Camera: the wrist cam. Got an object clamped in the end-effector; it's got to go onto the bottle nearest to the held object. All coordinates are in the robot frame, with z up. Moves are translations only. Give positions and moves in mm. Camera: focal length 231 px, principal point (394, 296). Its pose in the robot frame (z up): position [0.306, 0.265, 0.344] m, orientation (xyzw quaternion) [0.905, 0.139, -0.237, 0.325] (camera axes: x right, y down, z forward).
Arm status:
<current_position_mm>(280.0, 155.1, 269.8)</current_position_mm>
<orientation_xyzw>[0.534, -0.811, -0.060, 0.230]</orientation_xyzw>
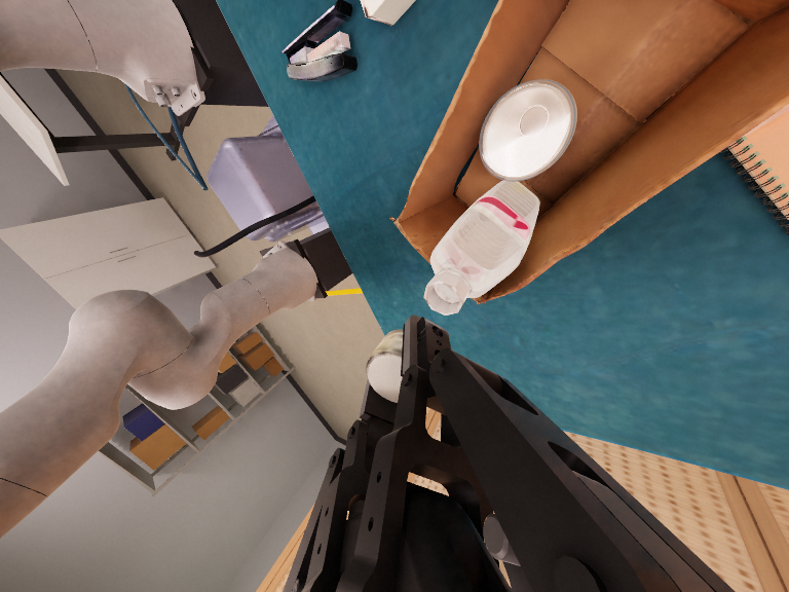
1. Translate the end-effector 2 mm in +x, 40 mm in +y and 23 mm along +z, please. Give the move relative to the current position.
(2.0, 40.0, 23.0)
